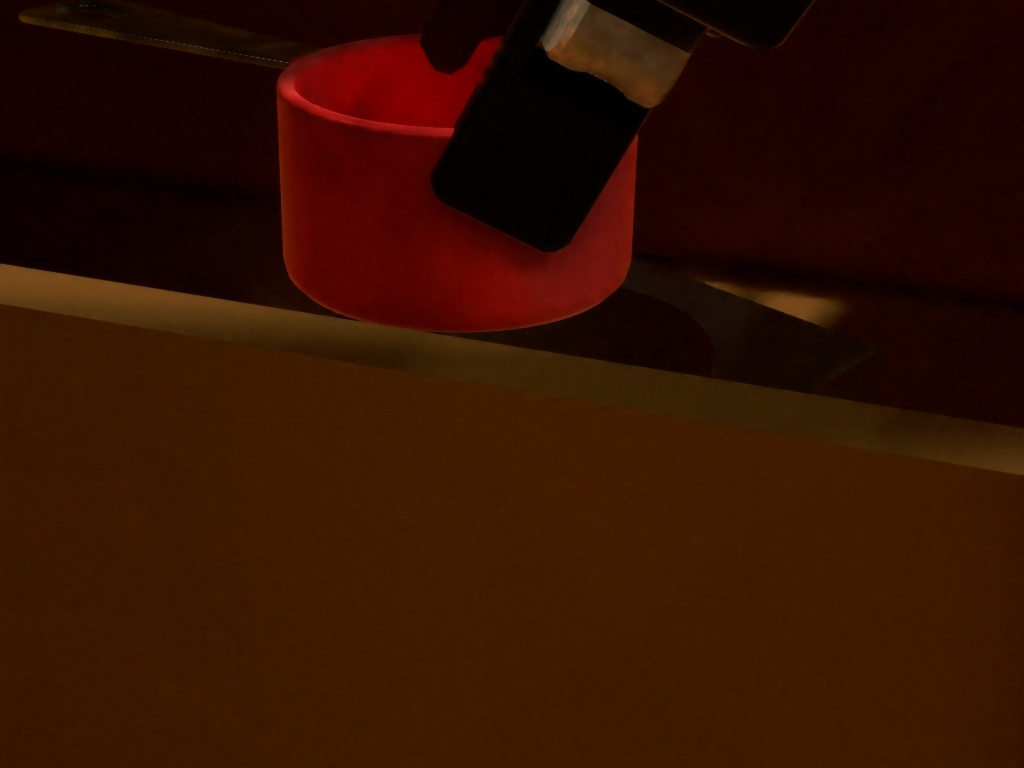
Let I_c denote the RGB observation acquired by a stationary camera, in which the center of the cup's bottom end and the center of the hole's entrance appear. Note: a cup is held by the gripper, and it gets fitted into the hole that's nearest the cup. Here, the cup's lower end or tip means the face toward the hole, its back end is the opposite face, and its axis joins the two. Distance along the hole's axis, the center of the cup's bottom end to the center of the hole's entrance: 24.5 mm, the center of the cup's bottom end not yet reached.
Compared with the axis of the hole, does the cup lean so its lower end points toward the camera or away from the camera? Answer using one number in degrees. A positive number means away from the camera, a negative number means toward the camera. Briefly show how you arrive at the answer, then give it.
If it were straight, the cup would be seen about 64° from end-on
It's seen about 70° from end-on
Its back end leans 70 - 64 = 6° away from the camera, so its lower end points toward the camera
=> -6

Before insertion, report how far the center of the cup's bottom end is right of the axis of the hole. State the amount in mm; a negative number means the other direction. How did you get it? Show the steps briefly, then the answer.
Lower end at (457,276), hole at (545,356)
Gap along the axis ≈ 24.5 mm
Pushed straight in, it lands at (464,416)
Its miss has a component of 83.3 px left
Scale that way ≈ 6.23 px/mm
Offset = 83.3 / 6.23 = 13.4 mm
=> -13.4

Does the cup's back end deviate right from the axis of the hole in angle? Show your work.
Lower end at (457,276)
30 mm back along its center line: (458,85)
If it were straight, that would be at (448,92)
The difference has a component of 10.3 px right
At about 6.8 px/mm, that's 10.3 / 6.8 = 1.5 mm
Its back end leans asin(1.5 / 30) = 3° that way, so its lower end points left
=> Yes

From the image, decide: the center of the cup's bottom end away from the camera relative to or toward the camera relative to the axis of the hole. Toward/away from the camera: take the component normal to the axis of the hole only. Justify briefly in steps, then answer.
Lower end at (457,276), hole at (545,356)
Gap along the axis ≈ 24.5 mm
Pushed straight in, it lands at (464,416)
Its miss has a component of 57.5 px toward the camera
Scale that way ≈ 2.98 px/mm
Offset = 57.5 / 2.98 = 19.3 mm
=> Toward
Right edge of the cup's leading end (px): (623,277)
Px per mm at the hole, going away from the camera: 2.9
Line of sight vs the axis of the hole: 62°
